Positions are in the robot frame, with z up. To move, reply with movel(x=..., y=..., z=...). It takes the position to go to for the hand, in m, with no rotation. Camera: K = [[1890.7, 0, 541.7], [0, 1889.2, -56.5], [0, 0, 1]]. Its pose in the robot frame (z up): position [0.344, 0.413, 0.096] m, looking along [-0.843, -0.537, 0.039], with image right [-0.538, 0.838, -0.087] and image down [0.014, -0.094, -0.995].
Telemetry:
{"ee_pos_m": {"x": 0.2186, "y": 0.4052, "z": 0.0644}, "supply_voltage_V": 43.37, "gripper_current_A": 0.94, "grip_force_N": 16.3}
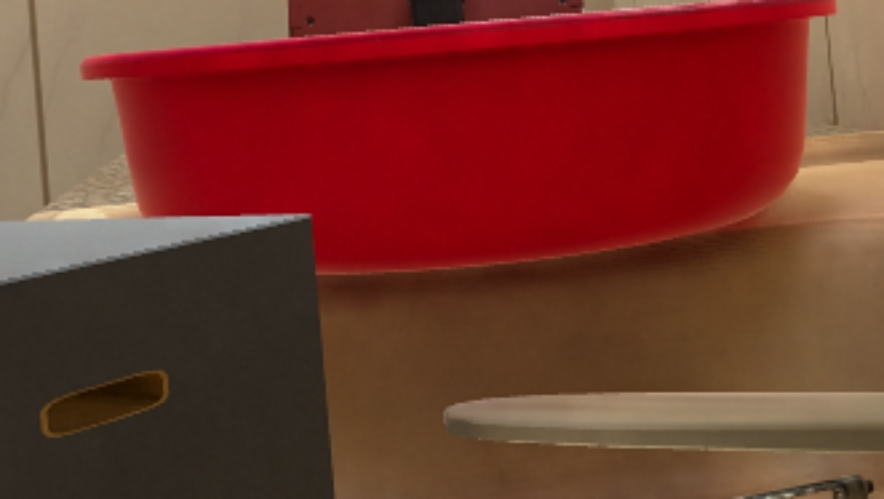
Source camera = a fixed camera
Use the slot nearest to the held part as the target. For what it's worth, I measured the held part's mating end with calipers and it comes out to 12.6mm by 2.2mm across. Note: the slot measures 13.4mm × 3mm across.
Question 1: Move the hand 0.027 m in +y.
movel(x=0.2186, y=0.4322, z=0.0644)
